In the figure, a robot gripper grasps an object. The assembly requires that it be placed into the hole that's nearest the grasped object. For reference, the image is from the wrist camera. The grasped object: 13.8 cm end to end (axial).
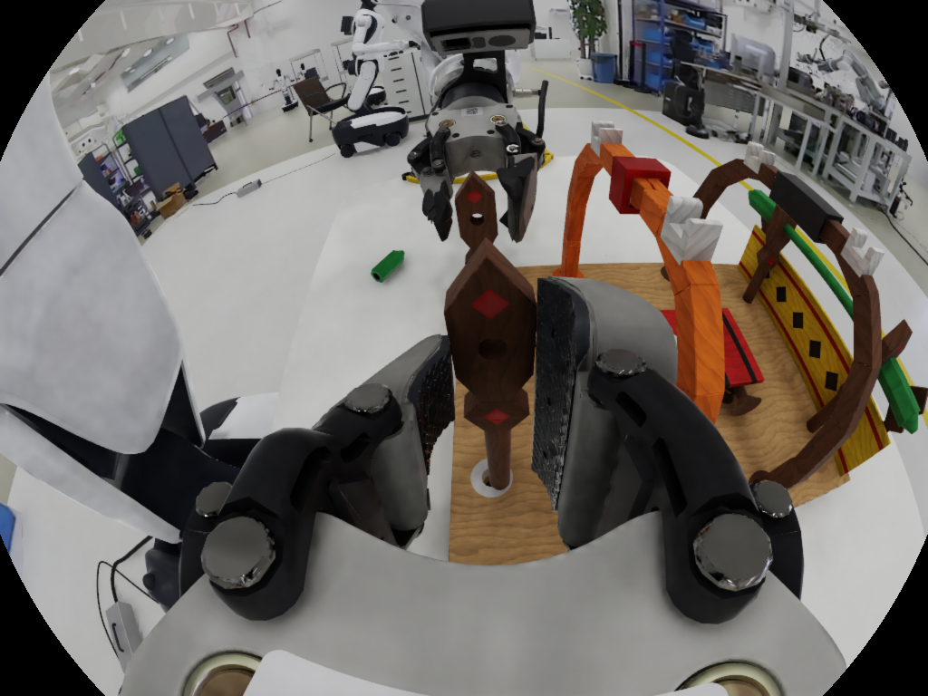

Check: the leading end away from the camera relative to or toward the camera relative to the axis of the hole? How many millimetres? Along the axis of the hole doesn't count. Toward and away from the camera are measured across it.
6 mm toward

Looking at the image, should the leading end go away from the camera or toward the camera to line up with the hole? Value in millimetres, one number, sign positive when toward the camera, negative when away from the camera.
-6

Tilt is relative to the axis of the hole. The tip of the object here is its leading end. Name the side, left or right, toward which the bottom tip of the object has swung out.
left

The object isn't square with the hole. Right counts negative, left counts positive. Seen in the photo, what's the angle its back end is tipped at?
-2°

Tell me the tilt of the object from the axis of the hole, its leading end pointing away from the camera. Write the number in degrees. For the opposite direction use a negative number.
-6

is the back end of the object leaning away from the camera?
yes

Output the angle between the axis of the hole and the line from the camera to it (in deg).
17

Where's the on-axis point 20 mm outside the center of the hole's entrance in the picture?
(489, 466)

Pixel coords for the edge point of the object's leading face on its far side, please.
(498, 475)

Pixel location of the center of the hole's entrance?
(491, 477)

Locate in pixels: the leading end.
(499, 483)

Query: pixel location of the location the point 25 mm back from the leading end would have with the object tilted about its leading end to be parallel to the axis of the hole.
(498, 468)

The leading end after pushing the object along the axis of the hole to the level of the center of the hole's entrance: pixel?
(500, 486)

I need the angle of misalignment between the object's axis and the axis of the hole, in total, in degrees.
6
